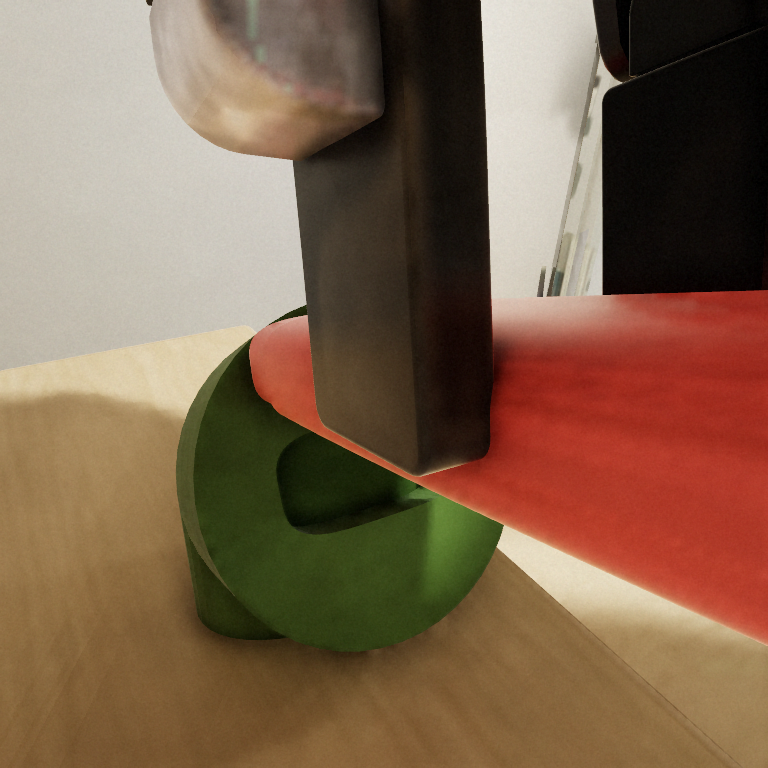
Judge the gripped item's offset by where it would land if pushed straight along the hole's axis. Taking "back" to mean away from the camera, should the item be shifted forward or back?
back
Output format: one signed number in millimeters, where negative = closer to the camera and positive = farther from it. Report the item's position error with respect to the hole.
-6.0
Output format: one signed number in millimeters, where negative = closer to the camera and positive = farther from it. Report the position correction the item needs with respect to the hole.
6.0
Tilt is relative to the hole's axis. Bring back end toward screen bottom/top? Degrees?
Toward screen top, 12.8°
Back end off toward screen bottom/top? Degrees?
Toward screen bottom, 12.8°
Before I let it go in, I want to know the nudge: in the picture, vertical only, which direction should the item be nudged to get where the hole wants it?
Down
